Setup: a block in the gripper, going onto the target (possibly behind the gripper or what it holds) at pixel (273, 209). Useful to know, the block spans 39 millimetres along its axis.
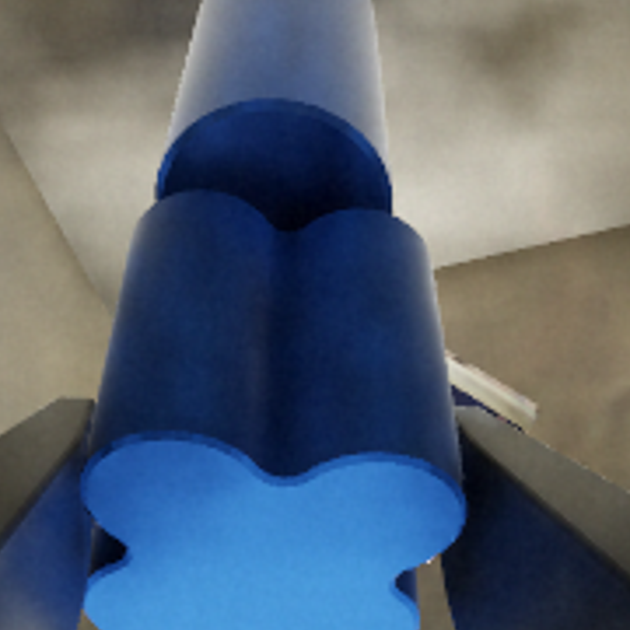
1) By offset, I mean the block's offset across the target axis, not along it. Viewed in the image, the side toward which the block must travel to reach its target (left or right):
Left
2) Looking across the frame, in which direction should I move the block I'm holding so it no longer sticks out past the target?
To the left.
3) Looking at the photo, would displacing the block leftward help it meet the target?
Yes
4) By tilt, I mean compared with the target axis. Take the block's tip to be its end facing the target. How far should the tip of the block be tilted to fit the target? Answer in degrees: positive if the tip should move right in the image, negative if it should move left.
+2°
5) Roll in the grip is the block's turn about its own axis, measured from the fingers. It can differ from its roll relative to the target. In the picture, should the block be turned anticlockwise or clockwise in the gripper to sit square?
anticlockwise
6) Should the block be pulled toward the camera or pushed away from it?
pulled
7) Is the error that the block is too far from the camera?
Yes
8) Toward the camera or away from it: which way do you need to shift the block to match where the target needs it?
Toward
